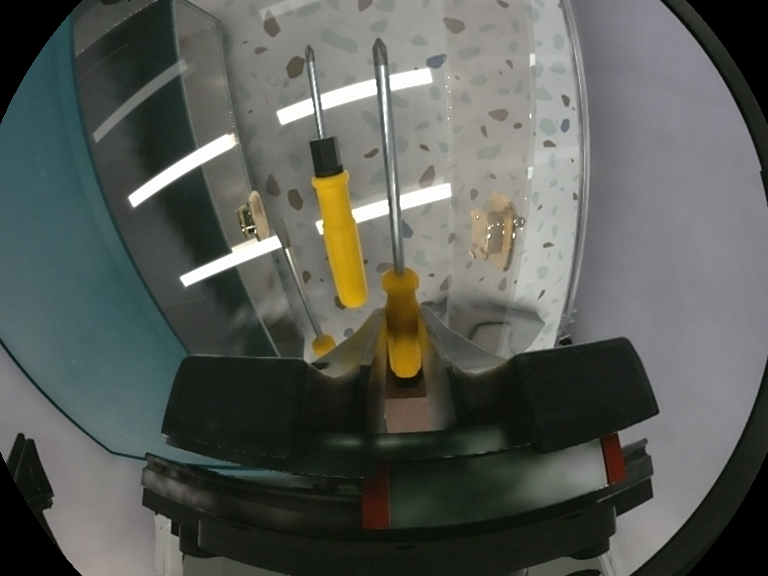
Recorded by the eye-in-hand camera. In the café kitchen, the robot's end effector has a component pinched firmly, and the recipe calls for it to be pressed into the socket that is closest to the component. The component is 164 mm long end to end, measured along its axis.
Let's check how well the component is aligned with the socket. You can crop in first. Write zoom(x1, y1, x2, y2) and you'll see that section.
zoom(350, 250, 500, 400)
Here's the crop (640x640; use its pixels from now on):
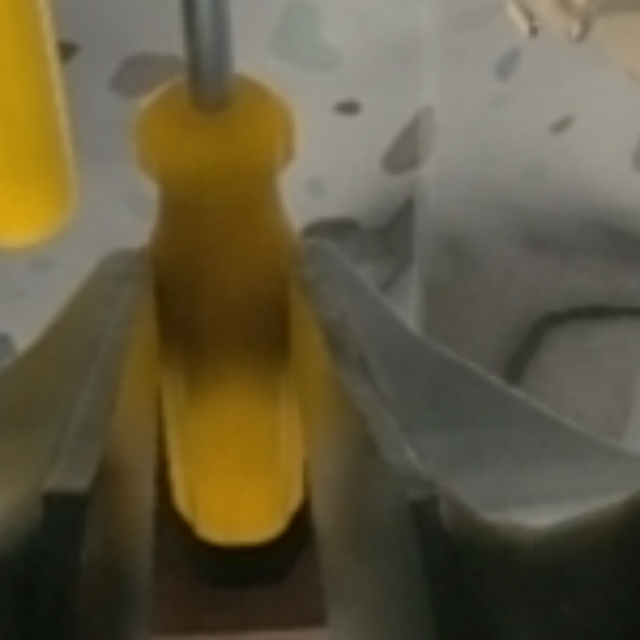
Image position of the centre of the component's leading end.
(239, 501)
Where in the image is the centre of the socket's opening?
(242, 537)
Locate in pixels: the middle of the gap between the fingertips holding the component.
(220, 218)
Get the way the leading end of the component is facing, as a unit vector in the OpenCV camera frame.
[0.09, 0.80, 0.60]
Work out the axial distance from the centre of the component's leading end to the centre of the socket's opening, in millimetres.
5
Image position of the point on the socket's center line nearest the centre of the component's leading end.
(242, 516)
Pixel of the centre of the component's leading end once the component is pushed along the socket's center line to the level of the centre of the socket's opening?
(240, 521)
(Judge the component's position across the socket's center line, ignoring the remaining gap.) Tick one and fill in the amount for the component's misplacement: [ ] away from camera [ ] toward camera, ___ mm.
Away from camera, 3 mm
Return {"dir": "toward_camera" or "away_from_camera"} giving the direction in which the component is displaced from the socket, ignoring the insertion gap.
{"dir": "away_from_camera"}
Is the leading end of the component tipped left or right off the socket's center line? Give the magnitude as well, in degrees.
1° right
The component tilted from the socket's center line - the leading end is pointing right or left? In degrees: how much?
1° right
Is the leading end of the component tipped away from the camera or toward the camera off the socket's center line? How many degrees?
0°
